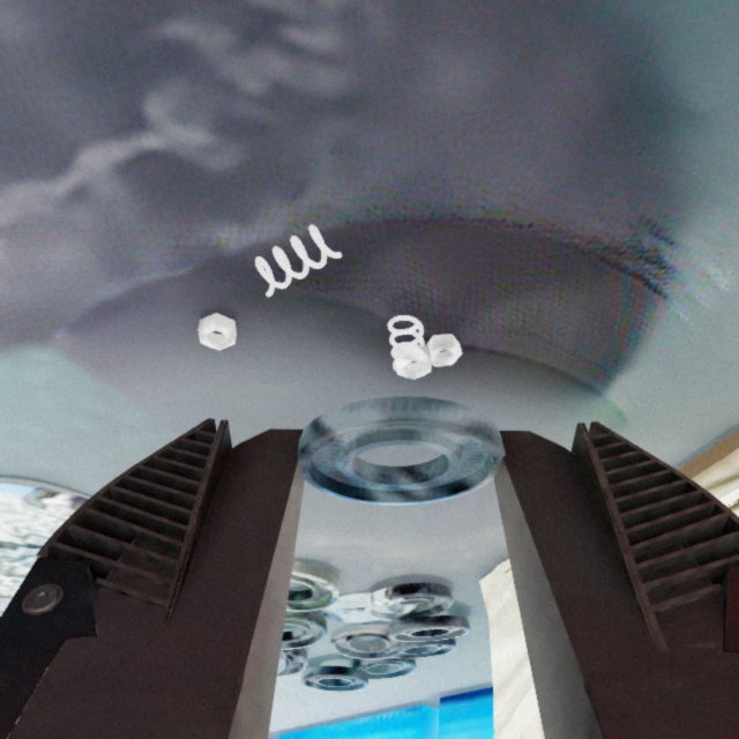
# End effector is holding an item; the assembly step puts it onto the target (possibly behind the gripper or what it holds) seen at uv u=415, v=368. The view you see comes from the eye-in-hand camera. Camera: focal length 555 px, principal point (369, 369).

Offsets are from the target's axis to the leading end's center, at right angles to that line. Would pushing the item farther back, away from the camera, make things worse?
Yes

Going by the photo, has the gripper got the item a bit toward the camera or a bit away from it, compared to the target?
A bit away from the camera, 1.1 mm.

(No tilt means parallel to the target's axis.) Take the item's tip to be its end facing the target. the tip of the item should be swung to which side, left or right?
left

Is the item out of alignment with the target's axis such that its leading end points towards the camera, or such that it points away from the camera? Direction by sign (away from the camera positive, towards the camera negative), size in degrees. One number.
-8

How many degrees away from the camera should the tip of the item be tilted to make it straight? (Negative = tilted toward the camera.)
8°
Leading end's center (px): (399, 446)
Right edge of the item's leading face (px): (501, 441)
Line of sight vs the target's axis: 48 deg
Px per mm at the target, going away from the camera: 2.5
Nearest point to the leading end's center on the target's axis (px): (425, 440)
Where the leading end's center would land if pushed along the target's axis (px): (391, 373)
